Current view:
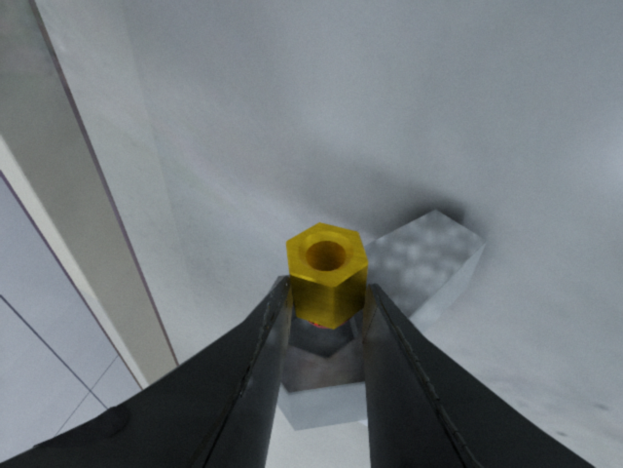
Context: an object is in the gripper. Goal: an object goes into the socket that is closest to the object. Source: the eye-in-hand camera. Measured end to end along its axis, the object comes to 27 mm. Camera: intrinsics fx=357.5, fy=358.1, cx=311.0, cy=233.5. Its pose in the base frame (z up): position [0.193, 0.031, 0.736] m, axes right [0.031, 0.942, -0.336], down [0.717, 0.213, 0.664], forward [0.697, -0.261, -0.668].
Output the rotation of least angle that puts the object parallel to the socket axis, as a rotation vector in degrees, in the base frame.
[0, -1, -1]
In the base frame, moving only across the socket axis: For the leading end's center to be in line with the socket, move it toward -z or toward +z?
+z
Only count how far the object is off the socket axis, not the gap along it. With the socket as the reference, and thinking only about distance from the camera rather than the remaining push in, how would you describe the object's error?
Further from the camera than the target
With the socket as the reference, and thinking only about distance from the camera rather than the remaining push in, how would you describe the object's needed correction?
Closer to the camera
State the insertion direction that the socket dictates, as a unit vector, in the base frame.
[1.00, 0.00, 0.00]
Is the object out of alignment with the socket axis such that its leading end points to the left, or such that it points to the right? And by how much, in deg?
right, 1 deg
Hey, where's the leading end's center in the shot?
(327, 304)
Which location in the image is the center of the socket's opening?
(320, 321)
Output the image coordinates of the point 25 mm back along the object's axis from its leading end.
(325, 255)
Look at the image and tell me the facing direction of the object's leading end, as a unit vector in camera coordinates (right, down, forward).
[0.05, 0.71, 0.71]
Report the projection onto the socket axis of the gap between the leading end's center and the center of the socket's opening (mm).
7 mm
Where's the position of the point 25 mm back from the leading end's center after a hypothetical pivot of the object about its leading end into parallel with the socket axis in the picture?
(327, 254)
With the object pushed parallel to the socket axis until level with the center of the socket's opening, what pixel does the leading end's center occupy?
(327, 316)
